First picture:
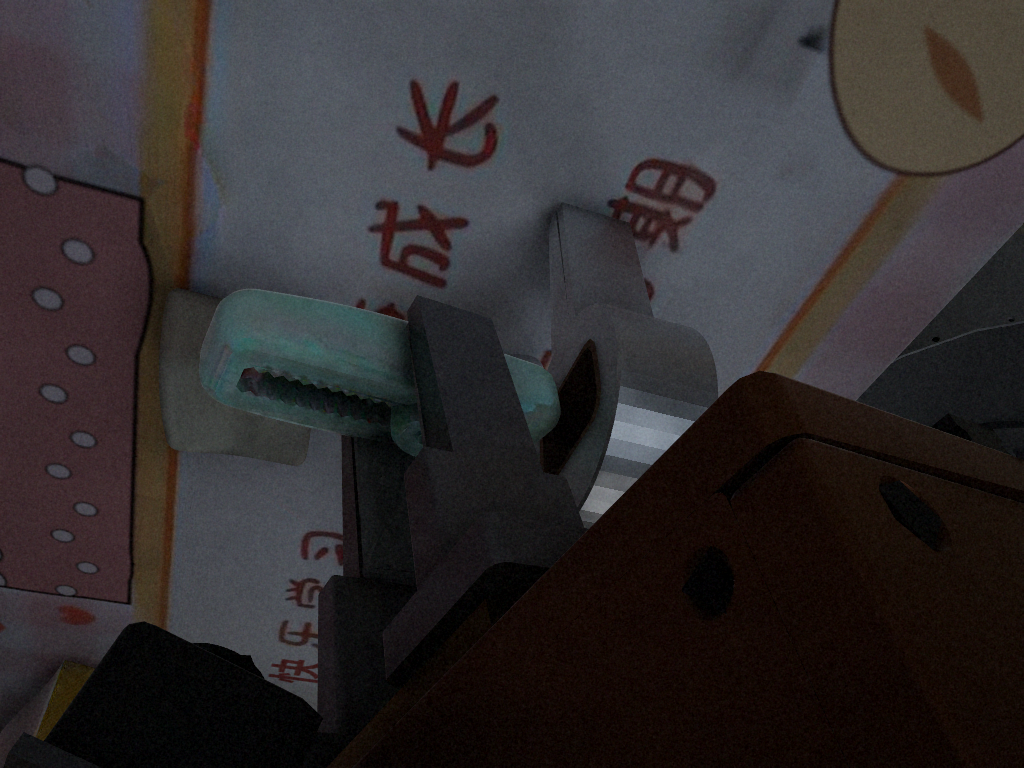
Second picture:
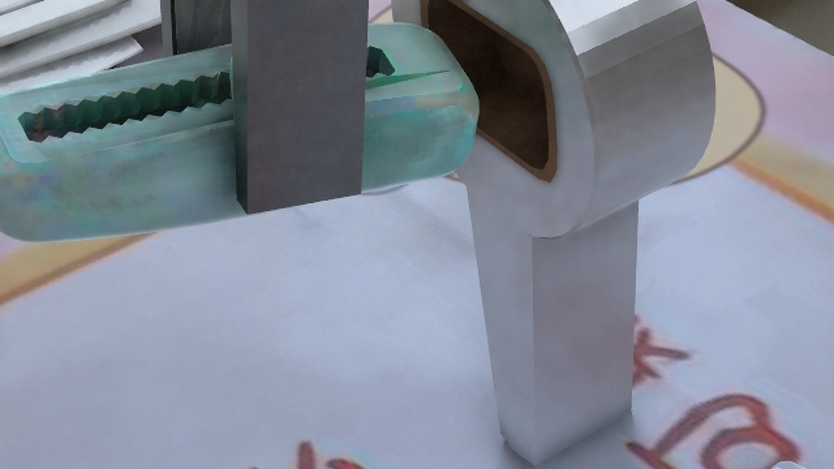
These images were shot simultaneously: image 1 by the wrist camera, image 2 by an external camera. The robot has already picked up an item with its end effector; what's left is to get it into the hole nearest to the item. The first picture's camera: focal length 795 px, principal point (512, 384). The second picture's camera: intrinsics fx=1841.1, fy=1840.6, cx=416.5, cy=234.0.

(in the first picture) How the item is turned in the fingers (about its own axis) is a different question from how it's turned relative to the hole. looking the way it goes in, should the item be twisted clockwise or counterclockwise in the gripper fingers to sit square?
counterclockwise
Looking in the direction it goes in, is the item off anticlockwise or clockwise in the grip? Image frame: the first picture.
clockwise
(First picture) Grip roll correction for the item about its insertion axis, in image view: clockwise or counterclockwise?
counterclockwise
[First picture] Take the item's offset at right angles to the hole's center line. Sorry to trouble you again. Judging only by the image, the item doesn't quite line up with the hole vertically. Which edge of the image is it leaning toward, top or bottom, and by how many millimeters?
Bottom, 2.1 mm
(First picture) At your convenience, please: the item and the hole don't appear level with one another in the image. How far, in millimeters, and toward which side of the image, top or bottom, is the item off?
Toward the bottom, 2.1 mm
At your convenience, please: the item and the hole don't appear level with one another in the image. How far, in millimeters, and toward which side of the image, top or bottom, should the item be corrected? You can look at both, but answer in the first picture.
Toward the top, 2.1 mm
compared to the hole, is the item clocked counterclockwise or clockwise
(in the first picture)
clockwise
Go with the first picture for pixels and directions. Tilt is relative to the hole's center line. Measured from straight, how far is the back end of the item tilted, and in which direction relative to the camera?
13°, toward the camera
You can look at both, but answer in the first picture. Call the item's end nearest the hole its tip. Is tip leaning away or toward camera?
away
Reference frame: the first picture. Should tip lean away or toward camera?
toward
